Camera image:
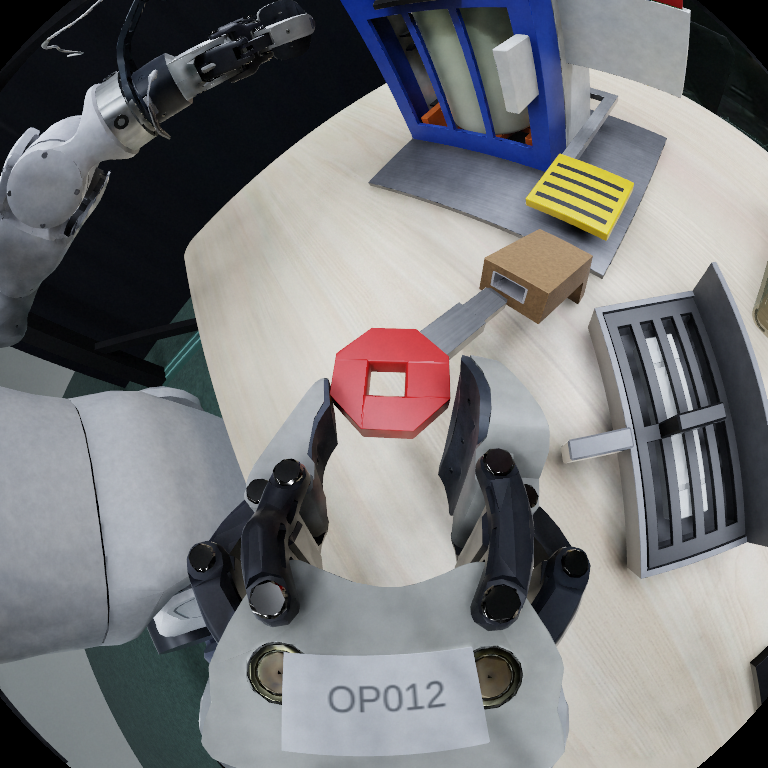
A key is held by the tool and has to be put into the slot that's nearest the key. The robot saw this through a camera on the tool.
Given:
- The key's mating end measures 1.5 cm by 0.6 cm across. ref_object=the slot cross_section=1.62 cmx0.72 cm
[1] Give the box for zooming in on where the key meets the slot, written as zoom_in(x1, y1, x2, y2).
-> zoom_in(430, 210, 570, 350)
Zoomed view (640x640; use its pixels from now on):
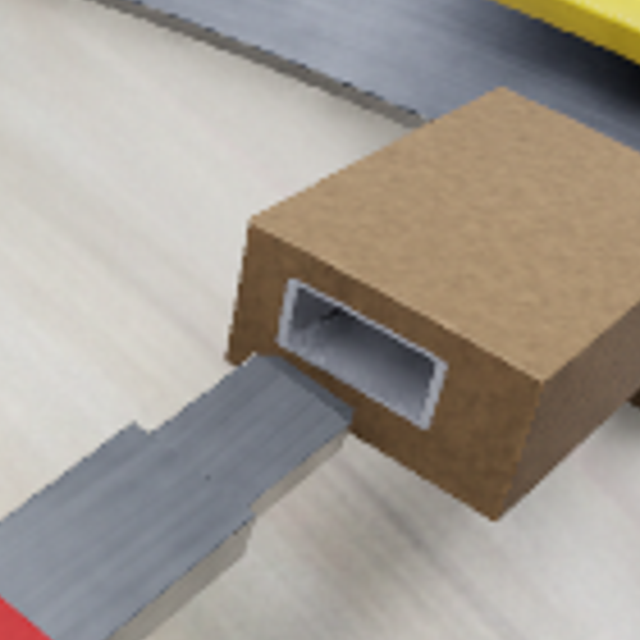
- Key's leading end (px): [315, 386]
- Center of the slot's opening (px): [358, 352]
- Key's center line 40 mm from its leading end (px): [37, 607]
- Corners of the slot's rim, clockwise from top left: [297, 284], [437, 361], [419, 421], [285, 344]
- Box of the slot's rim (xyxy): [285, 284, 437, 421]
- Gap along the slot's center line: 2.0 mm
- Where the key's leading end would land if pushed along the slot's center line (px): [326, 379]
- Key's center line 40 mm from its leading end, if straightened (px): [47, 573]
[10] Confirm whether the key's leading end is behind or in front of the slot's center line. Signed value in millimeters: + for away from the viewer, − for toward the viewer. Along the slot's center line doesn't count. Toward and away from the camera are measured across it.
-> 5.6
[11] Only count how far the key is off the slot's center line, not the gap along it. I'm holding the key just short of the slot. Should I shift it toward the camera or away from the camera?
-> I should shift it toward the camera.
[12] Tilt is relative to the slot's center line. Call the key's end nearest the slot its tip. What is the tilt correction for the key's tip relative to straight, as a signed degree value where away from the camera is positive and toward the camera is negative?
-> +7°
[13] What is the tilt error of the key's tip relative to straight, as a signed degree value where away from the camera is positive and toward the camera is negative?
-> -7°
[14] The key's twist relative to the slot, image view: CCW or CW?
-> CW
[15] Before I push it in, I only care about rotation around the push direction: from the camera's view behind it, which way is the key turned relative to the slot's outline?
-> Clockwise
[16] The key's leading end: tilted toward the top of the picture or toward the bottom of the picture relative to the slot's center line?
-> Up
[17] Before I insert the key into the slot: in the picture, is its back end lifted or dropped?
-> Dropped
